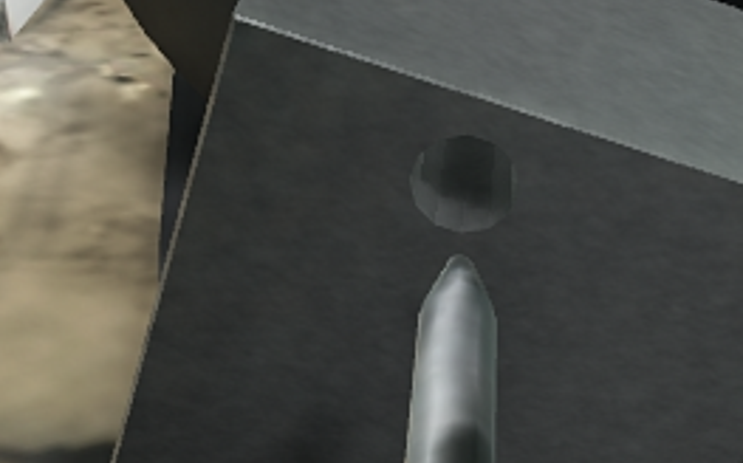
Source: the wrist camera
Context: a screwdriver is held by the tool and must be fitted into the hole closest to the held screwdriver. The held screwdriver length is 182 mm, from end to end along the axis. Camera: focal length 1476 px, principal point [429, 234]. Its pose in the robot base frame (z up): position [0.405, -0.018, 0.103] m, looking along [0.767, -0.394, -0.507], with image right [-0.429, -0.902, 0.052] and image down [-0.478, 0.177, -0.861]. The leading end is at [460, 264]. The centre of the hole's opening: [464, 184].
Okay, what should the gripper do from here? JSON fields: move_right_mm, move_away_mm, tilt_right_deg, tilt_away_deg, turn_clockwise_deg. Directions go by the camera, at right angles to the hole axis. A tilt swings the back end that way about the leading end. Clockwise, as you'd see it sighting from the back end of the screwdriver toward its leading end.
{"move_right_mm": -0.3, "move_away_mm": 4.8, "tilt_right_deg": -1, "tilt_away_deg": 1, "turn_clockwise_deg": 0}

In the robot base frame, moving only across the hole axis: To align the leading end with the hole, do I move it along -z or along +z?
-z

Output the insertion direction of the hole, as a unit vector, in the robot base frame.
[0.87, -0.49, 0.00]

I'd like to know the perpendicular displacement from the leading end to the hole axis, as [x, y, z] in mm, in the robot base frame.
[0.2, 0.4, -4.8]

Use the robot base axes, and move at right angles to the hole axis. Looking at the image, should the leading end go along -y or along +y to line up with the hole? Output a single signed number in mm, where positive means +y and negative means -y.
0

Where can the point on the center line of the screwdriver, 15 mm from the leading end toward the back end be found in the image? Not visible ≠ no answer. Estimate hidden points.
[455, 361]

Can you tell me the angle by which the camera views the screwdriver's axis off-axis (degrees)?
30.4

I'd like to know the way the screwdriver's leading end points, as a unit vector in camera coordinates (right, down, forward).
[0.04, -0.49, 0.87]

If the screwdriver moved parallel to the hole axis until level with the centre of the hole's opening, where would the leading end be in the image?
[472, 143]

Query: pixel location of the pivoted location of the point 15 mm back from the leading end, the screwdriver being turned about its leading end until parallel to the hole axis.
[450, 363]

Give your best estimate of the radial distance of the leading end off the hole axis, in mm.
5
